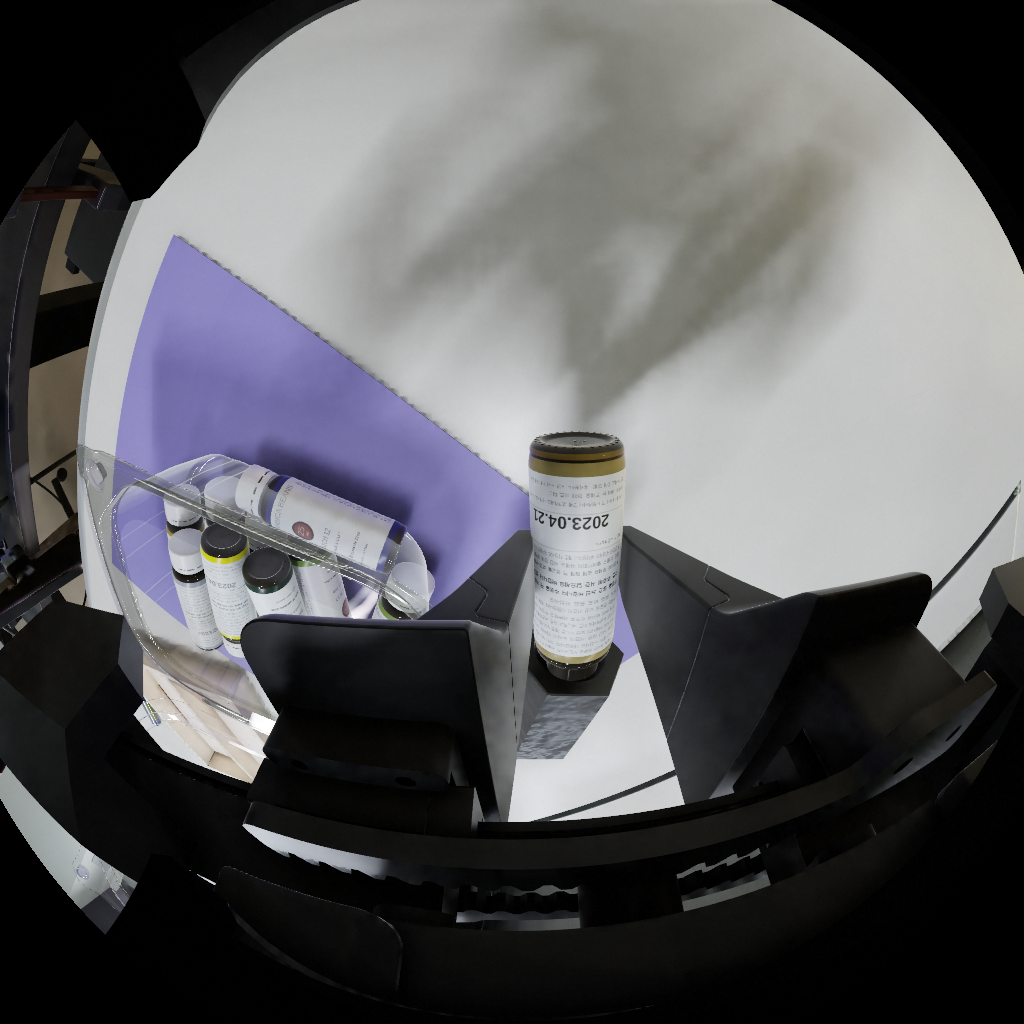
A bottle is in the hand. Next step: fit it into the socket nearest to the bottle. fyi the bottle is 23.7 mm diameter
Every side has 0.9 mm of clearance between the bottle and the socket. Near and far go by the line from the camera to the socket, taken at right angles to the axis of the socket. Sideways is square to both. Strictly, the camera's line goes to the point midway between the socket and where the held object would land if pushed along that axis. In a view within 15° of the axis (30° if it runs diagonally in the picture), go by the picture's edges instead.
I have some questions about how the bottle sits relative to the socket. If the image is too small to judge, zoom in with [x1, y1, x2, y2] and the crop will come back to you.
[410, 430, 890, 910]
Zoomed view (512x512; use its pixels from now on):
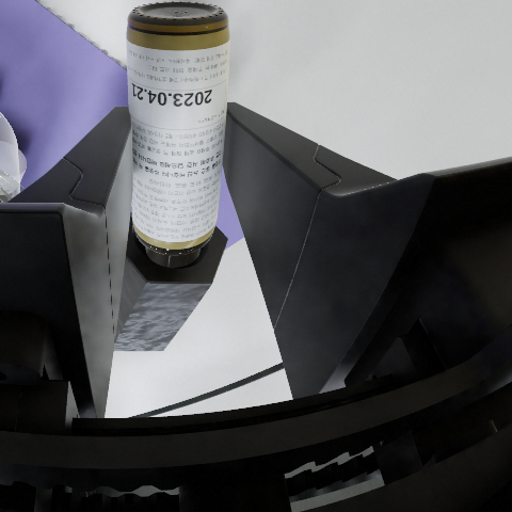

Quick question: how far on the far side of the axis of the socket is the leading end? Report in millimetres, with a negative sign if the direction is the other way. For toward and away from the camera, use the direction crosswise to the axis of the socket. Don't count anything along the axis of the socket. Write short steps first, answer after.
Leading end at (173, 248), socket at (171, 236)
Gap along the axis ≈ 5.0 mm
Pushed straight in, it lands at (168, 258)
Its miss has a component of 21.3 px to the near side
Scale that way ≈ 2.35 px/mm
Offset = 21.3 / 2.35 = 9.1 mm
Final answer: -9.1

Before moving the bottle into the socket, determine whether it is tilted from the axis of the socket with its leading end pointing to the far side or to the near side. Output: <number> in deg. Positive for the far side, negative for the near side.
-2

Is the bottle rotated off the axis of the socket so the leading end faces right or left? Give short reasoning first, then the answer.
Leading end at (173, 248)
50 mm back along its center line: (177, 91)
If it were straight, that would be at (237, 111)
The difference has a component of 63.5 px left
At about 4.27 px/mm, that's 63.5 / 4.27 = 14.9 mm
Its tail end leans asin(14.9 / 50) = 17° that way, so its leading end points right
Final answer: Right
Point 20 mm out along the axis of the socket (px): (191, 192)
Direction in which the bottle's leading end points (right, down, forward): [0.05, 0.93, 0.37]
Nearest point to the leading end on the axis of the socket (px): (175, 226)
